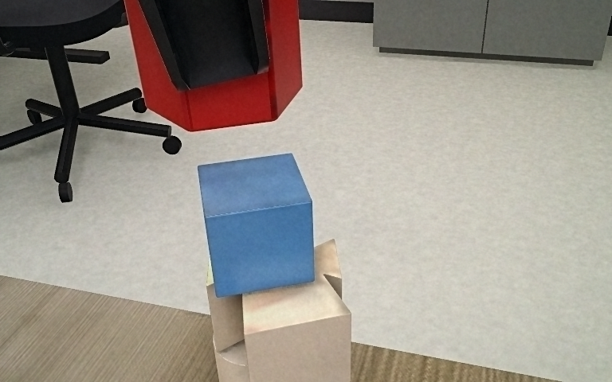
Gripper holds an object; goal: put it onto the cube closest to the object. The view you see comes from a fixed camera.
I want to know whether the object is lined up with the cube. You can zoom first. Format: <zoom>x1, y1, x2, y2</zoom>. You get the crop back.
<zoom>100, 40, 360, 300</zoom>
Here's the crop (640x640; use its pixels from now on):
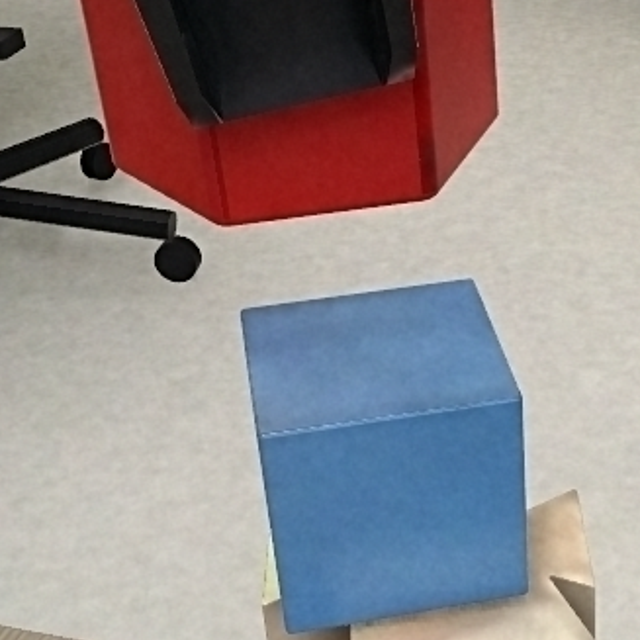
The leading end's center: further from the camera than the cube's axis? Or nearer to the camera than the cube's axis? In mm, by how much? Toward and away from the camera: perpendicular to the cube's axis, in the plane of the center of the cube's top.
further, 7 mm
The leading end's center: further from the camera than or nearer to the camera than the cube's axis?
further
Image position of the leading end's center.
(311, 143)
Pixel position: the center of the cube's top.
(373, 349)
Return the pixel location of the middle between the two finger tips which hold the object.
(282, 17)
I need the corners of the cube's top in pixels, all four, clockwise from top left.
(237, 307), (474, 275), (526, 396), (254, 437)
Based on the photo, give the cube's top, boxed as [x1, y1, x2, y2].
[237, 275, 526, 437]
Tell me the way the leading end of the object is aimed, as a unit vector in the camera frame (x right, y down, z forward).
[0.05, 0.85, 0.53]
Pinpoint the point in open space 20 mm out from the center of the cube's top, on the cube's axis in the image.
(359, 199)
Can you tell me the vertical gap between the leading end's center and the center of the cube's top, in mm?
25 mm
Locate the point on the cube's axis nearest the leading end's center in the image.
(355, 163)
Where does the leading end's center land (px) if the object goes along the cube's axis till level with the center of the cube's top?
(331, 325)
